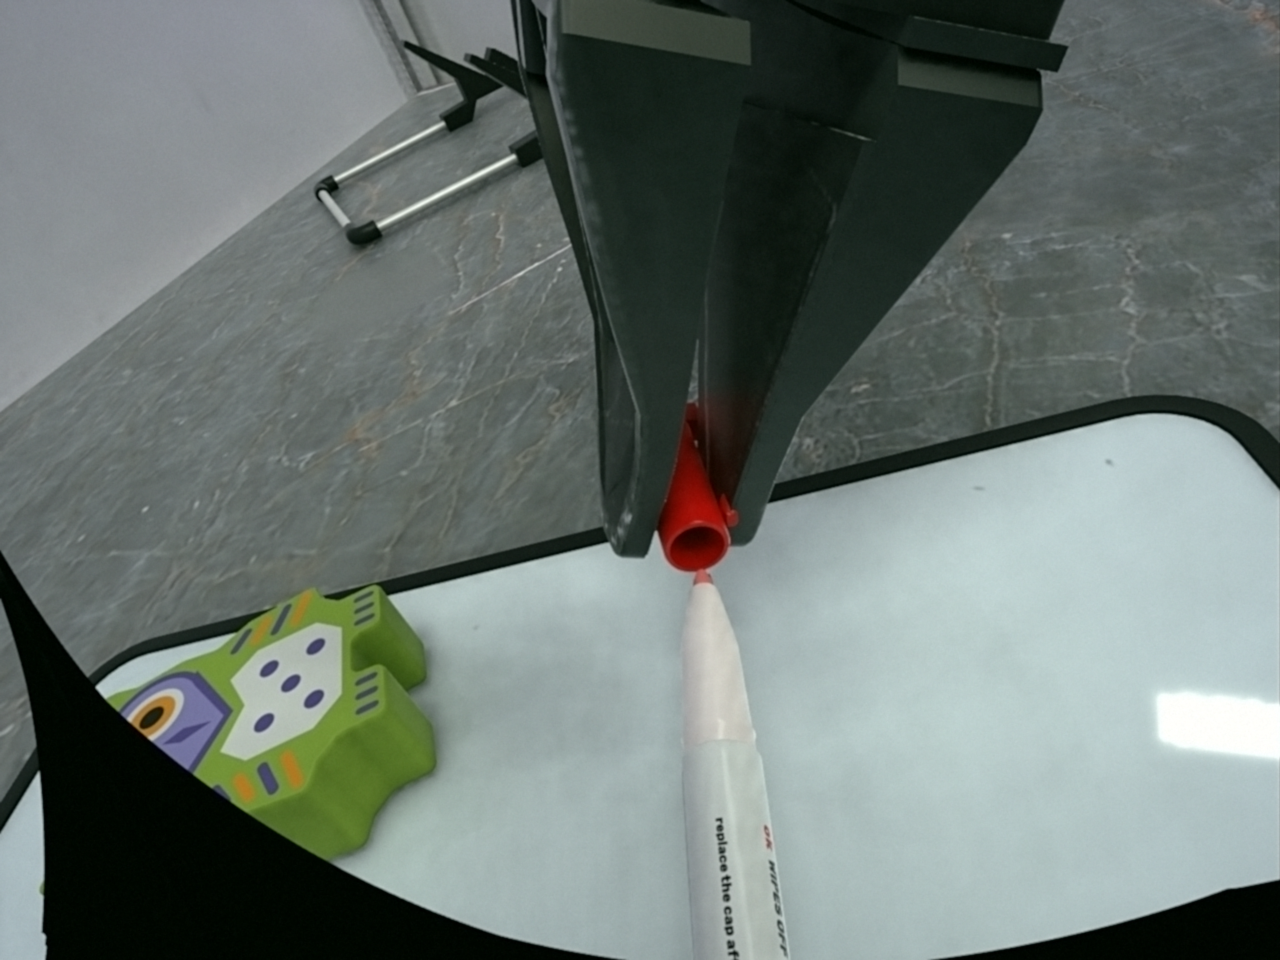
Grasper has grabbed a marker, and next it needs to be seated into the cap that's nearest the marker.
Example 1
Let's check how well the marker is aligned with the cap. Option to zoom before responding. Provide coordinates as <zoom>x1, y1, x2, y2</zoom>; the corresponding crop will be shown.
<zoom>580, 450, 820, 690</zoom>
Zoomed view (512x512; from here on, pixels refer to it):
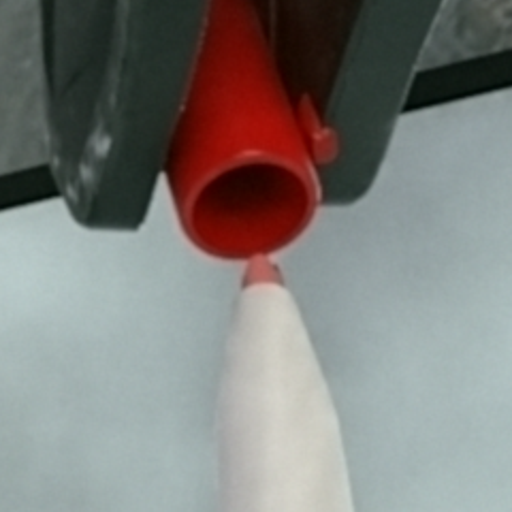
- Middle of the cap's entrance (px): (250,209)
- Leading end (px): (260,259)
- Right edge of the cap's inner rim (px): (307,190)
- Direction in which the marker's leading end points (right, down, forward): [-0.02, -0.64, 0.77]
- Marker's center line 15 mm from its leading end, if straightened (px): (310,413)
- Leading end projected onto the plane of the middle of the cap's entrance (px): (250,228)

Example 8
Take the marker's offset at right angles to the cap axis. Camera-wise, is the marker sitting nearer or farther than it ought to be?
farther

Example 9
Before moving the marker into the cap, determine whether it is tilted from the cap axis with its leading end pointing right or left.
Right

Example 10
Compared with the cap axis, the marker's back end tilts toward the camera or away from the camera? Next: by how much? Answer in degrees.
Away, 1°

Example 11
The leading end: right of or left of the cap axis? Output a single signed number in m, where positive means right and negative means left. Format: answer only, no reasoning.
0.000

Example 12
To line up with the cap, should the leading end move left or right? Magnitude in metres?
0.000 m
